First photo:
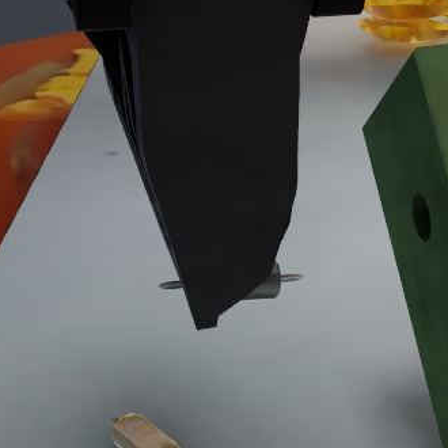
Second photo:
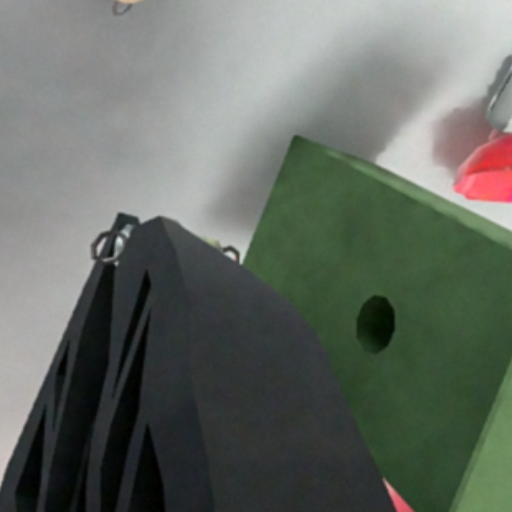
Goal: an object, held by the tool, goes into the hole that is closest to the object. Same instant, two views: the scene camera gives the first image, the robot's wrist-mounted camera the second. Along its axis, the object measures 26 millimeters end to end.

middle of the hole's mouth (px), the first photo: [421, 216]
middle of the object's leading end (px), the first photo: [304, 277]
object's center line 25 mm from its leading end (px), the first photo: [165, 285]
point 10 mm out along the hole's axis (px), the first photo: [372, 225]
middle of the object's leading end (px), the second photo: [239, 264]
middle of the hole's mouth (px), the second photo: [375, 324]
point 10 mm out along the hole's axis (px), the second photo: [327, 312]
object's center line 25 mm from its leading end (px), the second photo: [99, 246]
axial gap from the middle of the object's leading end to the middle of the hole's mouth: 24.6 mm
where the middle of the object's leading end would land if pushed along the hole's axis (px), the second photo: [357, 296]
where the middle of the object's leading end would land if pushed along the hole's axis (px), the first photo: [427, 253]
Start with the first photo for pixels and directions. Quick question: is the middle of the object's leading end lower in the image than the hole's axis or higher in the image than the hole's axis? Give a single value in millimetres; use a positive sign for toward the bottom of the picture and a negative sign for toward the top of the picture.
7.1
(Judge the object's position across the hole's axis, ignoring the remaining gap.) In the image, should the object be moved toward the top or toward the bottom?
Top
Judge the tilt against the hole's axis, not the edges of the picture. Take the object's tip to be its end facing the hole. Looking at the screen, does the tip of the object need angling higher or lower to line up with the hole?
Higher
